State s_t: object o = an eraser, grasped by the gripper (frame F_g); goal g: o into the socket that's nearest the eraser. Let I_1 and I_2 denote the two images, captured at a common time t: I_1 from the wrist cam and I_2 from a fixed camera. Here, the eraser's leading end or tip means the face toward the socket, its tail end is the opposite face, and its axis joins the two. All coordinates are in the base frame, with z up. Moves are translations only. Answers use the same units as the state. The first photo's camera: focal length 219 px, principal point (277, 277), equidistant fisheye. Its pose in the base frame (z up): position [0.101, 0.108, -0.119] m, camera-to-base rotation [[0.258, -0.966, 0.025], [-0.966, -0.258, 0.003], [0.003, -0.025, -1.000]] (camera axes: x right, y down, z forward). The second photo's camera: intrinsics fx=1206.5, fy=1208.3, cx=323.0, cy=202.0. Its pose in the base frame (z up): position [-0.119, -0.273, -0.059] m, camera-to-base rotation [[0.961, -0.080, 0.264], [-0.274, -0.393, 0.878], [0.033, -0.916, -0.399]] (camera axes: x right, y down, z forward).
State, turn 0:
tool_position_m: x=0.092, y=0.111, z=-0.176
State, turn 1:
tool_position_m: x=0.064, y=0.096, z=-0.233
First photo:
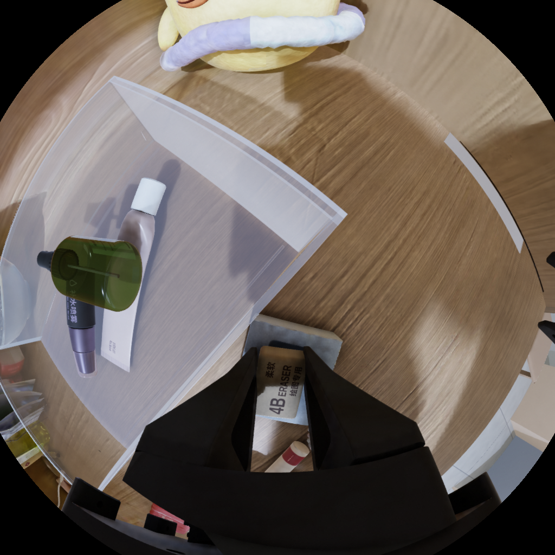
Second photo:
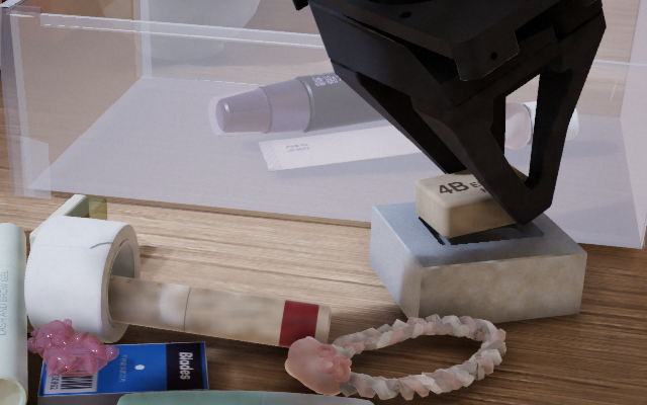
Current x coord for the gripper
0.064 m
